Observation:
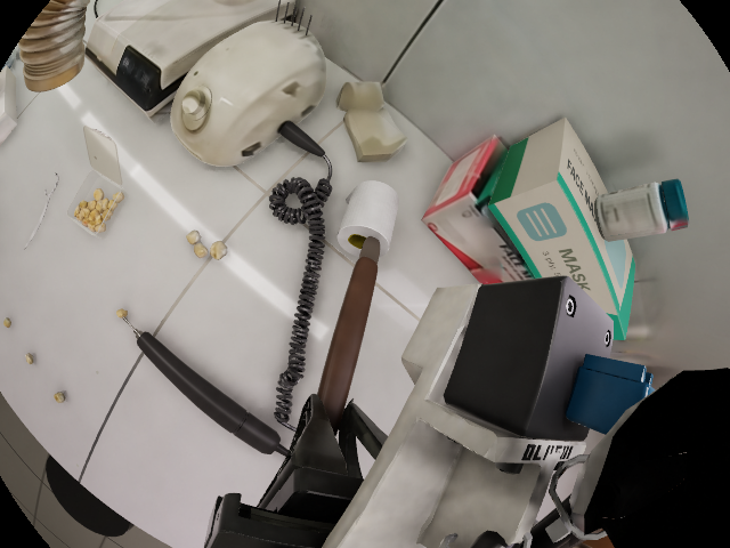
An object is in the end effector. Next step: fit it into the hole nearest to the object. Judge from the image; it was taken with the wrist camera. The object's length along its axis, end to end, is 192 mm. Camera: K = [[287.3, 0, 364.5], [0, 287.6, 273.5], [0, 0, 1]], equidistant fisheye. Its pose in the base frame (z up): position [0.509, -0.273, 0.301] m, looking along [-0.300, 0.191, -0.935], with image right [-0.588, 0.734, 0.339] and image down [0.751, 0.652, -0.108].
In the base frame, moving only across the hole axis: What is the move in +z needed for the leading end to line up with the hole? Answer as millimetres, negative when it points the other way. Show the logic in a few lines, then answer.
Move right ≈ -7.8 mm, along [-0.37, 0.88, 0.28]
Move away from the camera ≈ 12.7 mm, along [0.19, 0.37, -0.91]
z: -7.8 × 0.28 + 12.7 × -0.91 = -13.7 mm
Answer: -13.7
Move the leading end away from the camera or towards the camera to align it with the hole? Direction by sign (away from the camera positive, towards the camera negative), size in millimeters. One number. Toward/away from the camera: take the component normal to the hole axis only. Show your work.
Leading end at x=374, y=237, hole at x=362, y=243
Gap along the axis ≈ 1.1 mm
Pushed straight in, it lands at x=374, y=236
Its miss has a component of 9.5 px towards the camera
Scale that way ≈ 0.75 px/mm
Offset = 9.5 / 0.75 = 12.7 mm
Answer: 12.7
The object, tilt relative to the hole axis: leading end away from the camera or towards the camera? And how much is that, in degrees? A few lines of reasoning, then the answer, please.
If it were straight, the object would be seen about 53° from end-on
It's seen about 51° from end-on
Its rear end leans 53 - 51 = 2° towards the camera, so its leading end points away from the camera
Answer: away, 2 degrees
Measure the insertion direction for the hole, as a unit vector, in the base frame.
[-0.91, -0.29, -0.30]
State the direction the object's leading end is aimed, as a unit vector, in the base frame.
[-0.91, -0.28, -0.32]
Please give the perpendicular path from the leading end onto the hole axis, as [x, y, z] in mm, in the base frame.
[5.3, -2.2, -13.7]
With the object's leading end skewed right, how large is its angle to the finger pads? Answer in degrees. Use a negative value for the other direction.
0
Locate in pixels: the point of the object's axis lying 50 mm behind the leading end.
x=359, y=293
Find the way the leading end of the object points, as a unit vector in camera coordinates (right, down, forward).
[0.22, -0.82, 0.52]
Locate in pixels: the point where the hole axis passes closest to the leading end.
x=362, y=244
